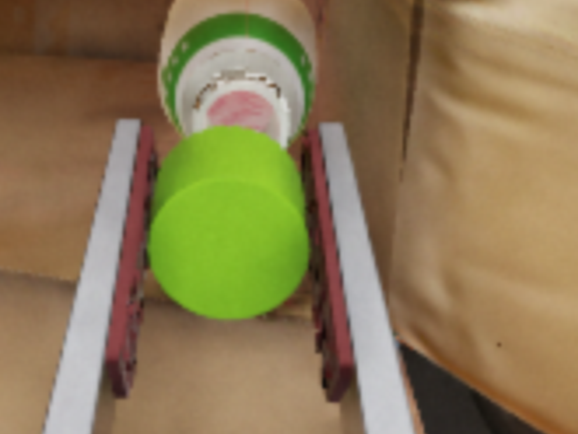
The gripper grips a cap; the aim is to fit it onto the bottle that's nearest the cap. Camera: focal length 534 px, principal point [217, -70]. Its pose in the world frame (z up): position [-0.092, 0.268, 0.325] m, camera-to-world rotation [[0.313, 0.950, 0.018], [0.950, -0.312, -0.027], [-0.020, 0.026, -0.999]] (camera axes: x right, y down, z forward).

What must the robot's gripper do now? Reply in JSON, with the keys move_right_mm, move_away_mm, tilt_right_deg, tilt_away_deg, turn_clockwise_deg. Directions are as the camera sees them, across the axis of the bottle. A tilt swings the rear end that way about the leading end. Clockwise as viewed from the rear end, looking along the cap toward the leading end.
{"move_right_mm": 3.5, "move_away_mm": -3.1, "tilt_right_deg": 0, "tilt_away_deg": -8, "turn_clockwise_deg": 0}

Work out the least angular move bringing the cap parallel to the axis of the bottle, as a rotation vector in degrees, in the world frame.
[-2, -8, 0]

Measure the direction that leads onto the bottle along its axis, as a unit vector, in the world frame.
[0.00, 0.00, -1.00]

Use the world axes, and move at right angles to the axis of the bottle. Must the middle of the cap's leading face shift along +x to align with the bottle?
No
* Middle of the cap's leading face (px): [228, 193]
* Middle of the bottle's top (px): [241, 129]
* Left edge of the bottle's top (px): [193, 130]
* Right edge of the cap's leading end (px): [302, 191]
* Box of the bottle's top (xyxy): [194, 82, 288, 175]
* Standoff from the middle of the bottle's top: 26 mm
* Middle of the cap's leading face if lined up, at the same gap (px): [244, 178]
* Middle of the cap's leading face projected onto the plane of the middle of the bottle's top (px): [228, 141]
